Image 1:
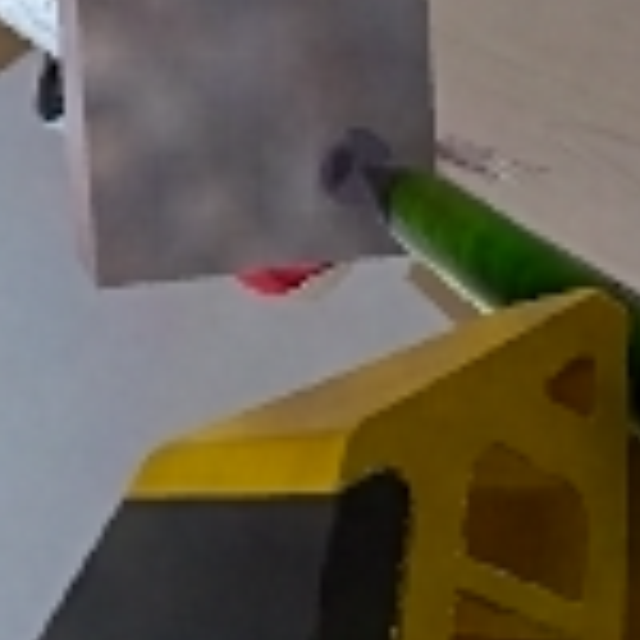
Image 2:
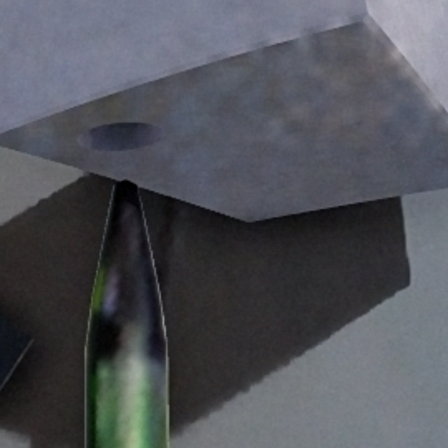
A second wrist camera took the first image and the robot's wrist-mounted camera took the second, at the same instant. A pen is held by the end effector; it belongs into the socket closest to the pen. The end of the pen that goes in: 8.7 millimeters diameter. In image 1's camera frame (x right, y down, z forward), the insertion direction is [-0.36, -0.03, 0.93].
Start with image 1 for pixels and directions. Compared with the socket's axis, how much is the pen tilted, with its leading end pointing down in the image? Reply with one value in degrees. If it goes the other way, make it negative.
-7

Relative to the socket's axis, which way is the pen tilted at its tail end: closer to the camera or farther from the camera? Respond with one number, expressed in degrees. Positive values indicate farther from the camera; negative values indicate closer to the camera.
3

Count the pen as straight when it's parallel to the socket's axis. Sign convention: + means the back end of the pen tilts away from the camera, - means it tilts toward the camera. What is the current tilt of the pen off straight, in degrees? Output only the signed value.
+3

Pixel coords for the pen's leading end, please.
(368, 169)

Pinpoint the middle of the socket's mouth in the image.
(356, 168)

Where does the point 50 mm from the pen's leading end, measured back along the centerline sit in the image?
(521, 280)

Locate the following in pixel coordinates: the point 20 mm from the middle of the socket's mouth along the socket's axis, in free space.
(404, 183)

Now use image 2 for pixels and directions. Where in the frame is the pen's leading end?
(125, 178)

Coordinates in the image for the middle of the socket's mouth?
(121, 137)

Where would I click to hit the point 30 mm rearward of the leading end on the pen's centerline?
(127, 424)

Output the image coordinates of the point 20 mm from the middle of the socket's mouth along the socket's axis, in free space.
(134, 296)

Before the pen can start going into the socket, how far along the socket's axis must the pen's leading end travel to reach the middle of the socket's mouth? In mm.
5.3 mm

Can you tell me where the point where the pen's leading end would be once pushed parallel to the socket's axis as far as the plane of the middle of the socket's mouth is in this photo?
(122, 137)

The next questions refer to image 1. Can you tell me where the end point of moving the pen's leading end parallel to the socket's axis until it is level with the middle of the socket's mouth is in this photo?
(356, 165)

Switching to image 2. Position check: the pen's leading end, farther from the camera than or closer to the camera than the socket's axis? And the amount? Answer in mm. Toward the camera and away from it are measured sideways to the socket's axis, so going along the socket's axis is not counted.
farther, 0.3 mm

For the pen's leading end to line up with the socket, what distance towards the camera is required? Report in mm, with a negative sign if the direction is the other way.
0.3
